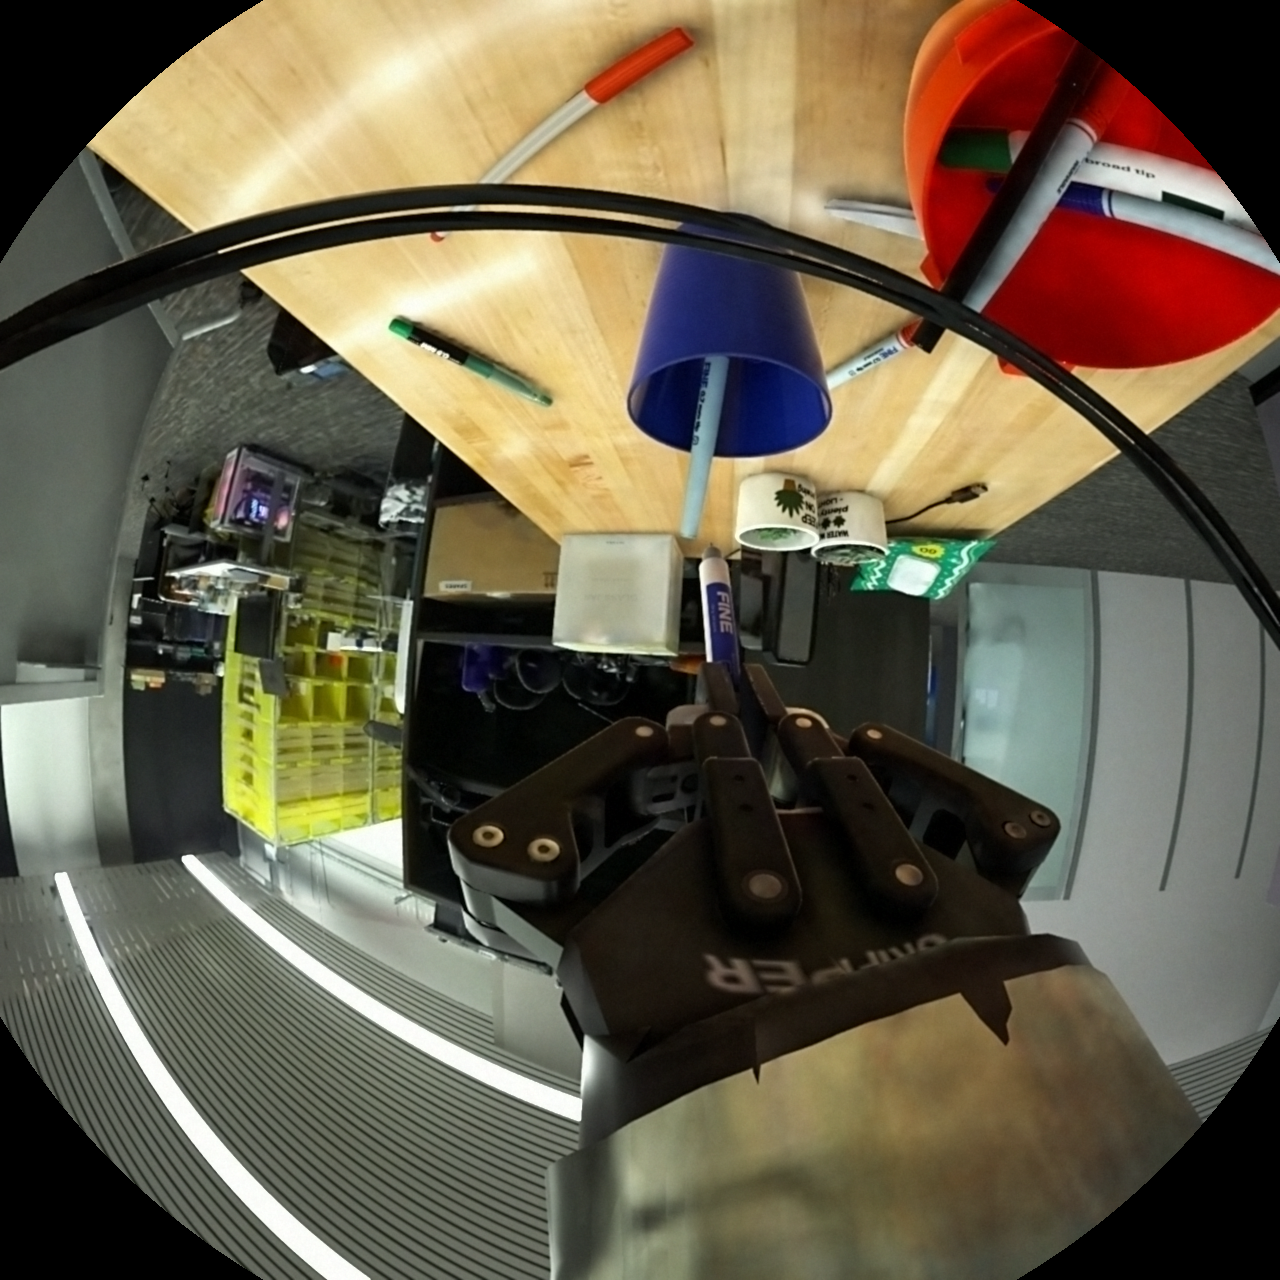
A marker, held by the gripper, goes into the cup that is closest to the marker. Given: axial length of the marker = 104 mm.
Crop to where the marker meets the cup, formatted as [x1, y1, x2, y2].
[580, 280, 930, 630]
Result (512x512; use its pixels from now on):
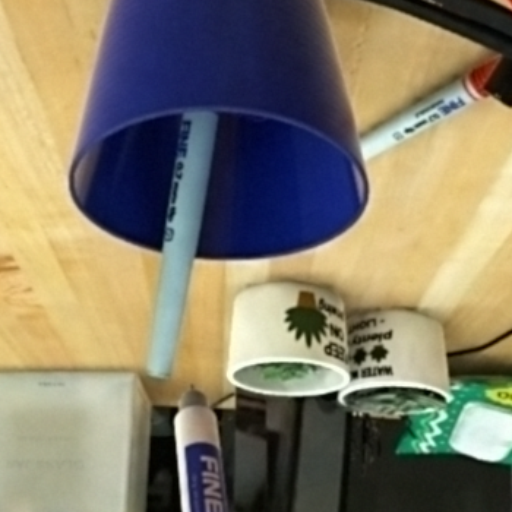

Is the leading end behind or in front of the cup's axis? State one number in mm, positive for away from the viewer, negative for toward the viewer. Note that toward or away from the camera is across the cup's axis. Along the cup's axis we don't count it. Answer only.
32.4

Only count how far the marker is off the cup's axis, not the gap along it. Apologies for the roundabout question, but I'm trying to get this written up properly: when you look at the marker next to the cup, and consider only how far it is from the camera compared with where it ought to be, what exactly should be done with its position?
Move it closer to the camera

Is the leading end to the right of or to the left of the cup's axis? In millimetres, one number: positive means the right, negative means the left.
-6.2

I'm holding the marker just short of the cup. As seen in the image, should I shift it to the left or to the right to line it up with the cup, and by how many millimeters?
To the right, 6.2 mm

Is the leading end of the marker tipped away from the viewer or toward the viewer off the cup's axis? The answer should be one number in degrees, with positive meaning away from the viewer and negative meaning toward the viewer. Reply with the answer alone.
32

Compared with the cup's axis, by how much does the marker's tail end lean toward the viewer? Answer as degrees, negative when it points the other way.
32

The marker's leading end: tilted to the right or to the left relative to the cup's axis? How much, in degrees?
left, 6 deg

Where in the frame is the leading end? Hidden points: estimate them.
(191, 384)

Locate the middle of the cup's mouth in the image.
(218, 197)

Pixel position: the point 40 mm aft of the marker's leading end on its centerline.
(202, 489)

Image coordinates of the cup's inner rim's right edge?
(361, 206)

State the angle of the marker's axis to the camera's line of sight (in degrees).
42 deg

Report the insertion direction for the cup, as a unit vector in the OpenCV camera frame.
[0.07, -0.99, 0.09]

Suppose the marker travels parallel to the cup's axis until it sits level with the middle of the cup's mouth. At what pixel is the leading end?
(196, 248)

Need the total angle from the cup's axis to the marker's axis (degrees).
32 deg
